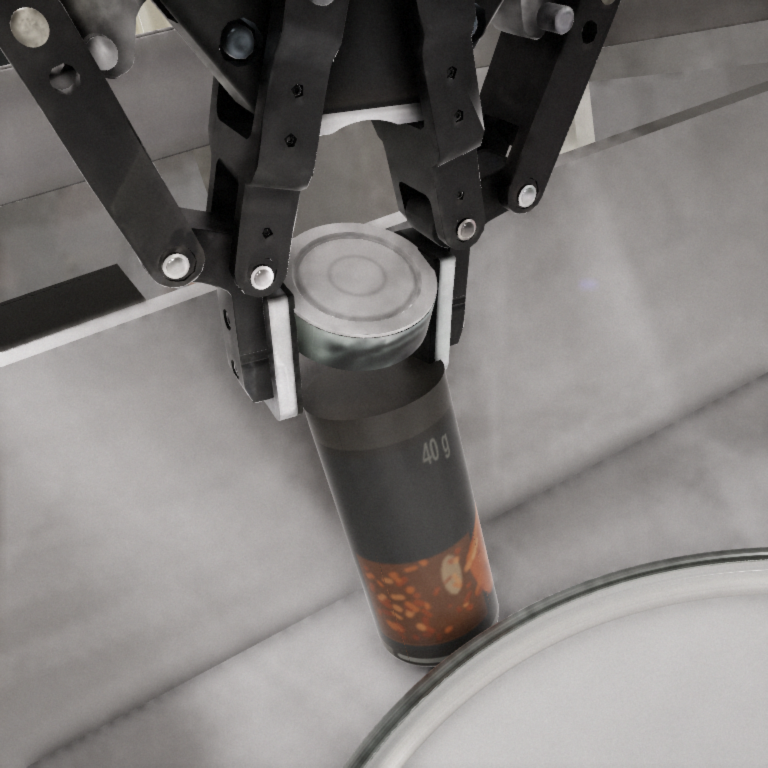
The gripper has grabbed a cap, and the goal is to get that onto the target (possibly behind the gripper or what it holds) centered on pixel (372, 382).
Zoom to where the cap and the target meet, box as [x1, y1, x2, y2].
[220, 170, 510, 460]
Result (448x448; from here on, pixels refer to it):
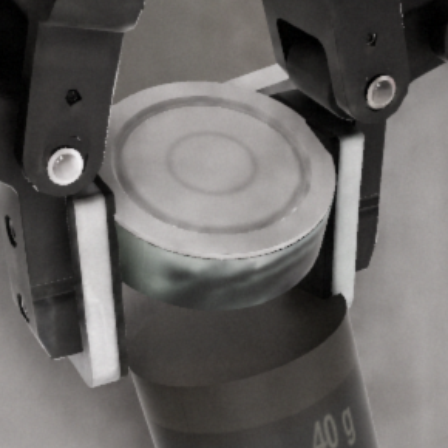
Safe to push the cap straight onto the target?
No. Swing the cap's top 16° to the left and 29° away from the viewer, pivoting on its leading end. Then slide it straight on.
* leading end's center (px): [204, 218]
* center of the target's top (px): [235, 327]
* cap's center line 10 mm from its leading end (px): [210, 175]
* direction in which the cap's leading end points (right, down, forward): [-0.13, 0.62, 0.77]
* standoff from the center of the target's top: 2.11 cm
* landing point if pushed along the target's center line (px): [234, 328]
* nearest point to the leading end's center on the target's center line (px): [204, 217]
